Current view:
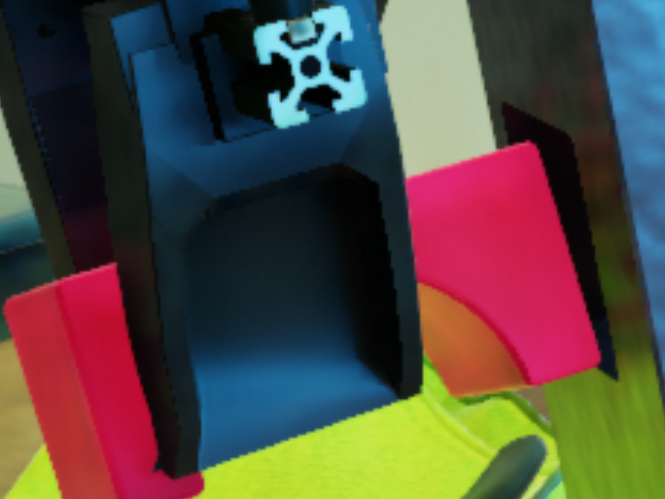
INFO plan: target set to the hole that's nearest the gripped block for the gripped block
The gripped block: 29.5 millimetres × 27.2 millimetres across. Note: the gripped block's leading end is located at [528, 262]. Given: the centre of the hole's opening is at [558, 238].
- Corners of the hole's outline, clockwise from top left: [500, 100], [572, 136], [620, 384], [546, 332]
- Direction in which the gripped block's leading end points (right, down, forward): [0.88, -0.27, 0.39]
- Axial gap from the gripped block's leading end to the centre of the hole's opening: 3 mm
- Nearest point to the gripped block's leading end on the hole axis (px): [531, 245]
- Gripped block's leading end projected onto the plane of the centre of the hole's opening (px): [556, 255]
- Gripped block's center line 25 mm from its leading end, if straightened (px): [326, 313]

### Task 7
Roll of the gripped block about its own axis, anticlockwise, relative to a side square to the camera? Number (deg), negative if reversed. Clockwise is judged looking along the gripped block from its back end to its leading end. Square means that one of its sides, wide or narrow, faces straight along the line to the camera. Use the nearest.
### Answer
-1

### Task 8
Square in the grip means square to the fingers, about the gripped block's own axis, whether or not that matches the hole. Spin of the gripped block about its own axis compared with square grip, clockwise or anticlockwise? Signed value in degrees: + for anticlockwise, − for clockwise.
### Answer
13

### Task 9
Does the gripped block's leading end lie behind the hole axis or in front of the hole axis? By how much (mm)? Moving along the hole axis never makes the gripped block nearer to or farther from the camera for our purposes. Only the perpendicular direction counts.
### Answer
Behind, 3 mm

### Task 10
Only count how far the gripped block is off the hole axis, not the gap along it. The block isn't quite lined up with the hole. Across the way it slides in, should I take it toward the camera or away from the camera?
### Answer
toward

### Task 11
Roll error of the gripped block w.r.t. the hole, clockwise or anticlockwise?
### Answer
Anticlockwise

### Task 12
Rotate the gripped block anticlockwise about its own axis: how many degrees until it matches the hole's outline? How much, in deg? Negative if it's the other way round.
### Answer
-13

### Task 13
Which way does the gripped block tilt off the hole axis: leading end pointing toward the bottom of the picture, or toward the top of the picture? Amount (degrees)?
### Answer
Up, 3 degrees

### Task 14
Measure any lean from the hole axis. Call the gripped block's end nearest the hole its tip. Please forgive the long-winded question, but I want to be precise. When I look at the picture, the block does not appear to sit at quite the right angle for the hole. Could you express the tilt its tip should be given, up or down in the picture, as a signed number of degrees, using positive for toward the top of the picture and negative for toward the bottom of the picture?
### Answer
-3°

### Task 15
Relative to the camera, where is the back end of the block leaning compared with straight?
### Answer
Toward the camera

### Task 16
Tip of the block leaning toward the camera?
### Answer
No
